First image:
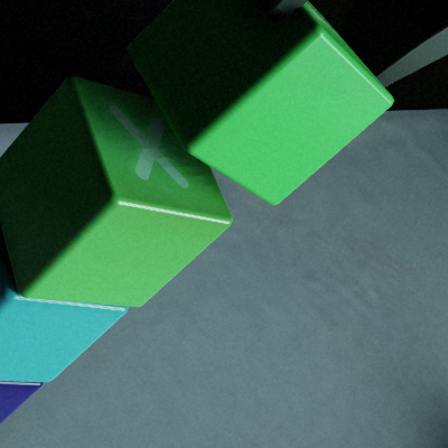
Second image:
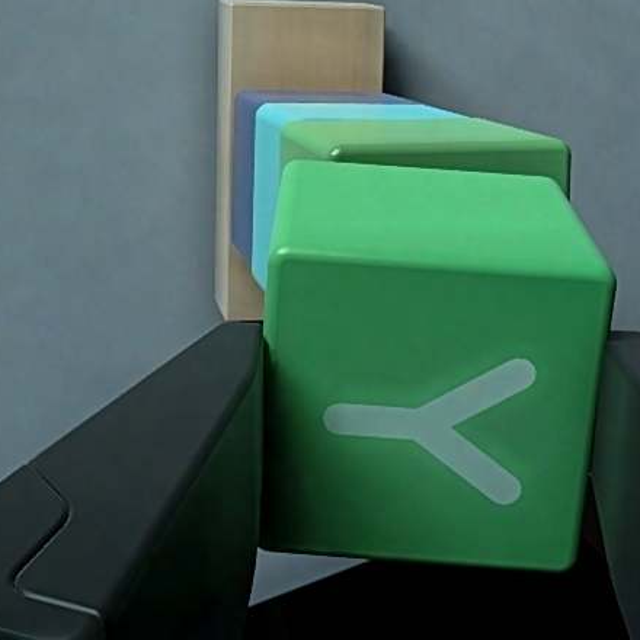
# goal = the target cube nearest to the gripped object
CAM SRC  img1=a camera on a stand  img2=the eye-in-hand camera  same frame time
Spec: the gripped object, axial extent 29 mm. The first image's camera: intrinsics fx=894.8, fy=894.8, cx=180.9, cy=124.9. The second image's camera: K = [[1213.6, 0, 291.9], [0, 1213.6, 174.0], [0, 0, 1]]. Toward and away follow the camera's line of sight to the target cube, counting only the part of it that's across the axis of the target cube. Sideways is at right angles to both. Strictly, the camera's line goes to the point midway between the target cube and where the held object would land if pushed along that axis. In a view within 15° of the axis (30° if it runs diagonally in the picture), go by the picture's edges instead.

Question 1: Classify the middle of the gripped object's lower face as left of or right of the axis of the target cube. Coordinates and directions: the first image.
right

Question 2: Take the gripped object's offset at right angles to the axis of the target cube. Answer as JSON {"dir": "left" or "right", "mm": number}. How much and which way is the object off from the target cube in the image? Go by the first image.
{"dir": "right", "mm": 3.5}

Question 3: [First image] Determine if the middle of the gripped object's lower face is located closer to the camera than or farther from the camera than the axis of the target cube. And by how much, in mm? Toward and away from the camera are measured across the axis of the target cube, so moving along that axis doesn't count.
farther, 6.0 mm

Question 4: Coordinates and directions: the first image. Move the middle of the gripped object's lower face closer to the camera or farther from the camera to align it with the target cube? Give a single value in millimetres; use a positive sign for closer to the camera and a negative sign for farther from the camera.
6.0

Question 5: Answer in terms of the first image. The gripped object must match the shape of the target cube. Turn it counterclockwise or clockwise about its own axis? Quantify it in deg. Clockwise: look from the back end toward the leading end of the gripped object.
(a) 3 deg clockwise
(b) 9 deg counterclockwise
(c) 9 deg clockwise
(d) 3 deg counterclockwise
d

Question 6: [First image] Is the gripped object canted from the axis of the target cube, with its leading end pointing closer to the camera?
yes

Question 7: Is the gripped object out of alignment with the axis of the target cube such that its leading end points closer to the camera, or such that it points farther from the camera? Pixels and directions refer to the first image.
closer

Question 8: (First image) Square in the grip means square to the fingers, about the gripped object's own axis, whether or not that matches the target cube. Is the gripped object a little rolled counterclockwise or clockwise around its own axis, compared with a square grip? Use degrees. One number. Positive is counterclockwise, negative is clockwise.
-3

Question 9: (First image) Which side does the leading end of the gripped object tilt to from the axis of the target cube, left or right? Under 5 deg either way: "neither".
neither

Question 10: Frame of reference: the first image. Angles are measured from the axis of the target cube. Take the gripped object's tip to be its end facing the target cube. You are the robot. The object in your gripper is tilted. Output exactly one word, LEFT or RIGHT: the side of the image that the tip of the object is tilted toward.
LEFT

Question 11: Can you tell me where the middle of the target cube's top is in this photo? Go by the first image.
(153, 147)

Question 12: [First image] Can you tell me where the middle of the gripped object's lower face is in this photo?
(199, 128)

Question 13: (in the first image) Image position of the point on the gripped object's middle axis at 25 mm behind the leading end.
(301, 34)

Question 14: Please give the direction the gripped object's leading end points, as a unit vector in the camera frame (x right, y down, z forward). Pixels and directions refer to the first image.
[-0.72, 0.66, 0.23]

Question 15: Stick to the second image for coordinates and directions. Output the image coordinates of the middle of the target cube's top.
(451, 269)

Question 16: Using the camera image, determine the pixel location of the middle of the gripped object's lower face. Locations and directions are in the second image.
(409, 294)

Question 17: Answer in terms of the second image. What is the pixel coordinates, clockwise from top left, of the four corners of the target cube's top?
(327, 145), (576, 139), (567, 384), (326, 400)

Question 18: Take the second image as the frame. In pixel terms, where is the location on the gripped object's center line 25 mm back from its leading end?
(425, 396)

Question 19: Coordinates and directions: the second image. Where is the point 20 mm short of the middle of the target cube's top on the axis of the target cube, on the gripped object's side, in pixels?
(518, 312)

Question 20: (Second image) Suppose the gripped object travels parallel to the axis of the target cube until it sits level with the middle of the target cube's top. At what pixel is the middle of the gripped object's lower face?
(393, 282)

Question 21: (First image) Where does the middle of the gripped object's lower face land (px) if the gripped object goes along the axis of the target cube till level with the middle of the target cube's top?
(179, 149)
